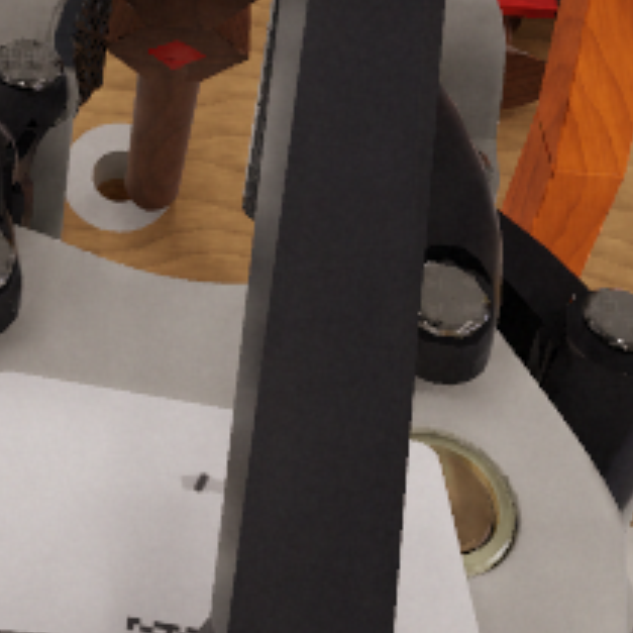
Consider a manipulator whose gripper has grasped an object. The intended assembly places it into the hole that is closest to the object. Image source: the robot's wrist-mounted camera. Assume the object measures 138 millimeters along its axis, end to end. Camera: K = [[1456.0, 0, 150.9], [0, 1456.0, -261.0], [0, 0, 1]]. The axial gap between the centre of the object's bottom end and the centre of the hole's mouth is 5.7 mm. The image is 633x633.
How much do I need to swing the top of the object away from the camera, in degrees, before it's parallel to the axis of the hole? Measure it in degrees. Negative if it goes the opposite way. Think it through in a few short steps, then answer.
If it were straight, the object would be seen about 26° from end-on
It's seen about 20° from end-on
Its top leans 26 - 20 = 6° closer to the camera, so its lower end points farther from the camera
Answer: 6
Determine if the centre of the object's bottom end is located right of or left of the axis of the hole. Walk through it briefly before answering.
Lower end at (151, 190), hole at (119, 176)
Gap along the axis ≈ 5.7 mm
Pushed straight in, it lands at (149, 202)
Its miss has a component of 33.1 px right
Scale that way ≈ 4.85 px/mm
Offset = 33.1 / 4.85 = 6.8 mm
Answer: Right
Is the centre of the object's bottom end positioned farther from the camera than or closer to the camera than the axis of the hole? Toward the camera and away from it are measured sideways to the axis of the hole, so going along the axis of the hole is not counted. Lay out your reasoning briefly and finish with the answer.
Lower end at (151, 190), hole at (119, 176)
Gap along the axis ≈ 5.7 mm
Pushed straight in, it lands at (149, 202)
Its miss has a component of 22.8 px closer to the camera
Scale that way ≈ 4.57 px/mm
Offset = 22.8 / 4.57 = 5.0 mm
Answer: Closer
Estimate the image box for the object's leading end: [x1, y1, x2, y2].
[128, 167, 174, 213]
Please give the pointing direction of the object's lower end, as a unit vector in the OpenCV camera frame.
[-0.06, 0.61, 0.79]
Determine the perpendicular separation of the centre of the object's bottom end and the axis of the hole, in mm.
8.5 mm
